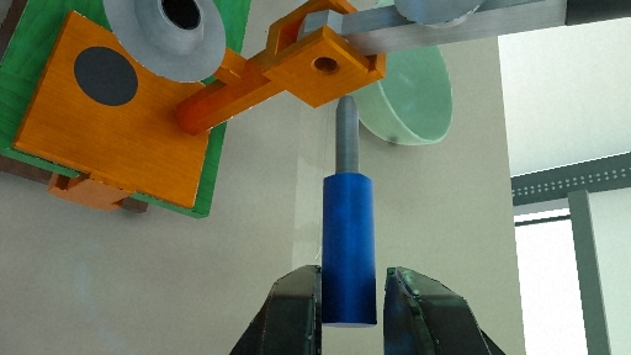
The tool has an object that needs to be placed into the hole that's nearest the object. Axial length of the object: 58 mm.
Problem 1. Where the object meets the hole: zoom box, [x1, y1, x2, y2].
[250, 30, 440, 220]
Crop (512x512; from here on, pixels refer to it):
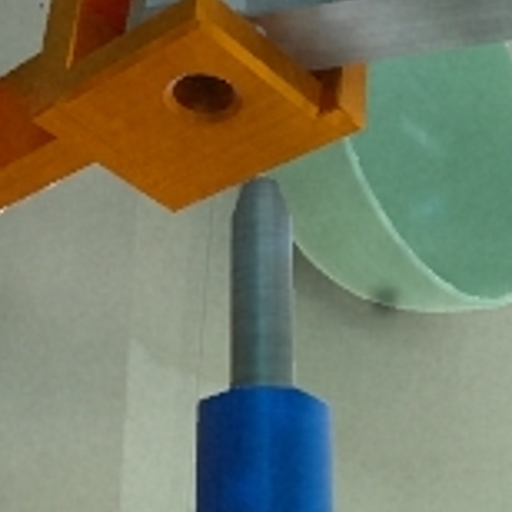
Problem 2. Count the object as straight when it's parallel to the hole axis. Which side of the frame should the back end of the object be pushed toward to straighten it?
Left
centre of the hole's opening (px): [203, 98]
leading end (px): [261, 184]
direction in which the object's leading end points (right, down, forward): [0.02, -0.92, 0.39]
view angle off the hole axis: 54°
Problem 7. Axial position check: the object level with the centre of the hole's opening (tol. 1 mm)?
no
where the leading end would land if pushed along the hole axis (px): [269, 101]
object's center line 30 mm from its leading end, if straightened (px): [233, 467]
